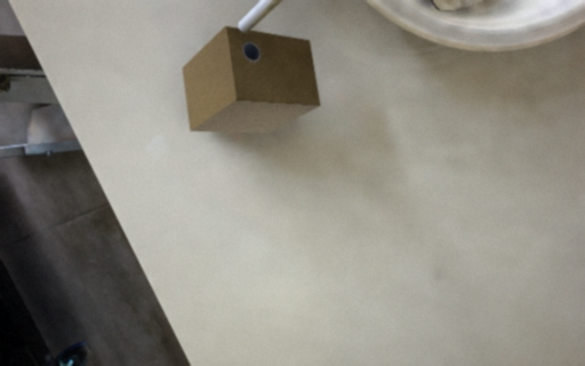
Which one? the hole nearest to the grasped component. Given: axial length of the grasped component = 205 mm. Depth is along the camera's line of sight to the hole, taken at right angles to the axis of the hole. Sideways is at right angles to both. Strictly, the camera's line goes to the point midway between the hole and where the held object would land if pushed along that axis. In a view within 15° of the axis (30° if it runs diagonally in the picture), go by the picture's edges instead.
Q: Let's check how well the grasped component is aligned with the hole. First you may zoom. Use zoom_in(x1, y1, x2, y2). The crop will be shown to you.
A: zoom_in(180, 0, 300, 120)
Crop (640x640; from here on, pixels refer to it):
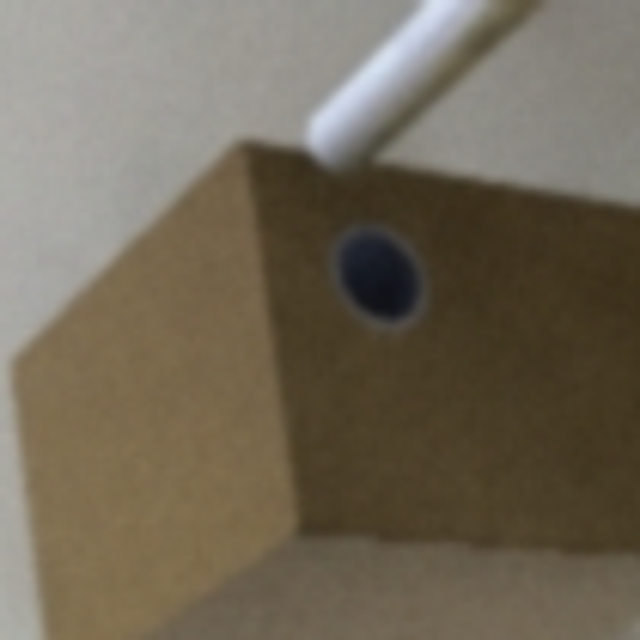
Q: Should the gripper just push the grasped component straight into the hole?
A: No. Swing the grasped component's rear end 4 deg away from the viewer, pivoting on its leading end. Shift the grasped component 8.1 mm toward the bottom of the picture. Then push it straight in.
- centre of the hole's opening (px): (379, 276)
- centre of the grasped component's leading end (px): (338, 143)
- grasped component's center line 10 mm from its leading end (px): (412, 73)
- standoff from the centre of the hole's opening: 4.9 mm
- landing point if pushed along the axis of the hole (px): (301, 176)
